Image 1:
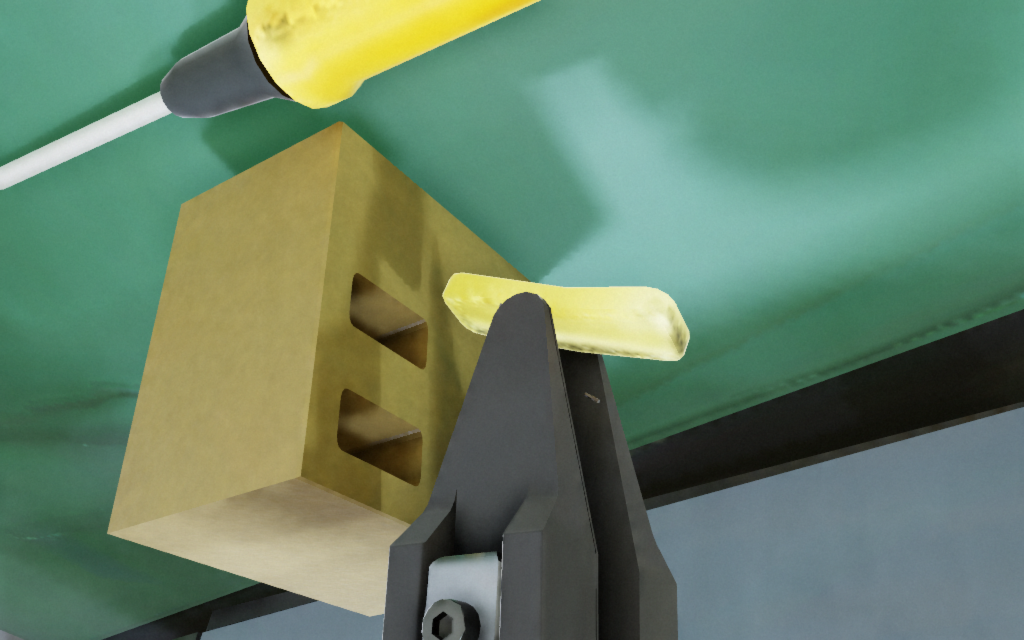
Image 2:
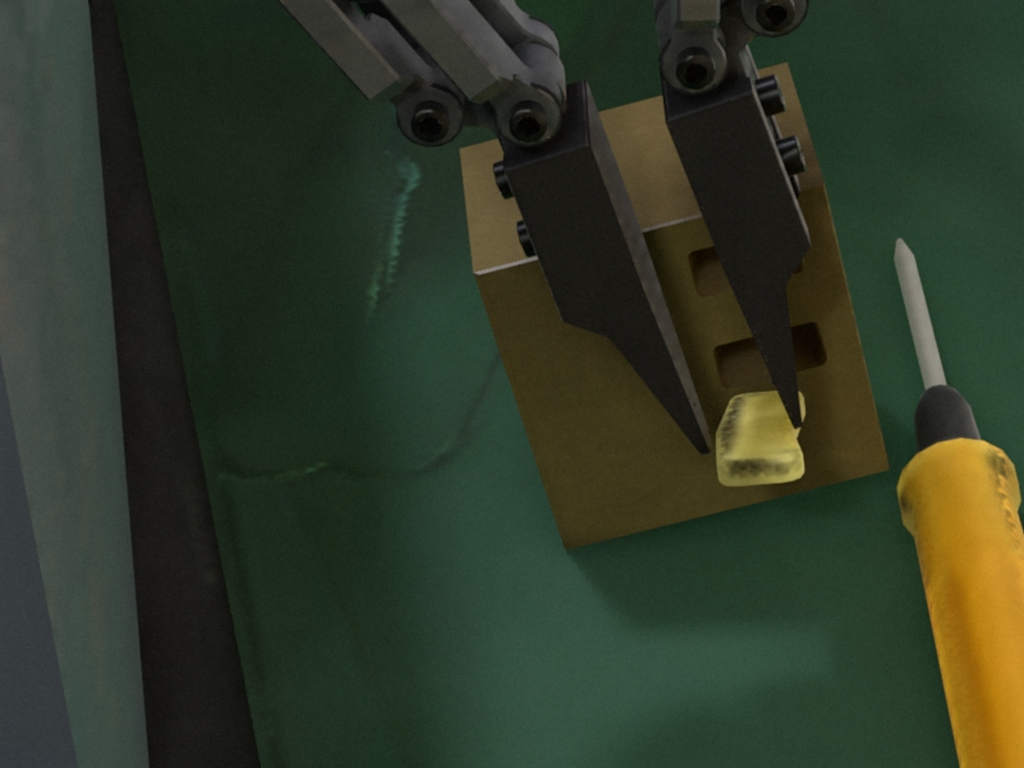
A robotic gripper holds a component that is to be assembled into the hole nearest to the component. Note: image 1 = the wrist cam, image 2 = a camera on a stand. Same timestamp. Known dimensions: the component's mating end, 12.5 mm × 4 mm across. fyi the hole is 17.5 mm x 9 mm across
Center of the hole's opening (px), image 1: x=390, y=322
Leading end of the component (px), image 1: x=456, y=303
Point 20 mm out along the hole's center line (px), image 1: x=502, y=280
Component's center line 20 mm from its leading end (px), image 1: x=576, y=317
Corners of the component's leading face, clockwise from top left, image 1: x=445, y=271, x=477, y=310, x=467, y=333, x=433, y=294
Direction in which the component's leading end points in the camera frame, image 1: [-0.83, -0.11, 0.54]
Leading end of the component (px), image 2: x=767, y=402
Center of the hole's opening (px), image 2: x=770, y=355
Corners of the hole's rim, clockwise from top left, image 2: x=710, y=347, x=818, y=319, x=828, y=363, x=722, y=390
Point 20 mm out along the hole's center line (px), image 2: x=789, y=432
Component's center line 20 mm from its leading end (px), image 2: x=759, y=441
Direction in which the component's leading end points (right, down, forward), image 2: [0.15, -0.28, 0.95]
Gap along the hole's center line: 10.4 mm
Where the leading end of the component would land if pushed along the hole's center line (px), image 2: x=757, y=363
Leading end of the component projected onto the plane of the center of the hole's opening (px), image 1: x=400, y=323

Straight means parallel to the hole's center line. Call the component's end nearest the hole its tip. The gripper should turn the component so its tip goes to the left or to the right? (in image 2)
So the tip goes to the left.

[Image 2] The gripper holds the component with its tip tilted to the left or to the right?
The tip is tilted to the right.

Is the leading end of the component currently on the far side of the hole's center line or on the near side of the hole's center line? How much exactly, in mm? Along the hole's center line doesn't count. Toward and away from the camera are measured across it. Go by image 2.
0.9 mm to the far side

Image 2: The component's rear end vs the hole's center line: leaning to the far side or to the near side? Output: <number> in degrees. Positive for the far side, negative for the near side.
-22

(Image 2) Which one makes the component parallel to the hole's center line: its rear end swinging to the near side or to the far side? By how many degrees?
22° to the far side

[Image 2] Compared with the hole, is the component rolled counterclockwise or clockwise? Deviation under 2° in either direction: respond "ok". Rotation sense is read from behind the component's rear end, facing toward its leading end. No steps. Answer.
Clockwise

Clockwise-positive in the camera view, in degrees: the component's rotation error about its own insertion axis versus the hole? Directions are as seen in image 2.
6°

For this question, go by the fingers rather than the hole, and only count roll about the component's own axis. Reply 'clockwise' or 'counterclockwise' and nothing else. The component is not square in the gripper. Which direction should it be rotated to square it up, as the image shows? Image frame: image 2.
counterclockwise

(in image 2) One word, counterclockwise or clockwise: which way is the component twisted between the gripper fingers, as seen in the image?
clockwise
